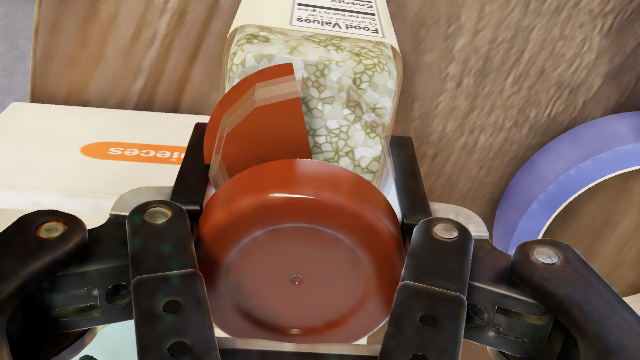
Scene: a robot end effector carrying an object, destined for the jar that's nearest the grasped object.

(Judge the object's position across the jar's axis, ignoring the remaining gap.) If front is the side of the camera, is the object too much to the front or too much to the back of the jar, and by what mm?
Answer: Too much to the back, 15.6 mm.
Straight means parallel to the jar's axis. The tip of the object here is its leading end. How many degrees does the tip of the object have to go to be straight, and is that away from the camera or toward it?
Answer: 4°, away from the camera
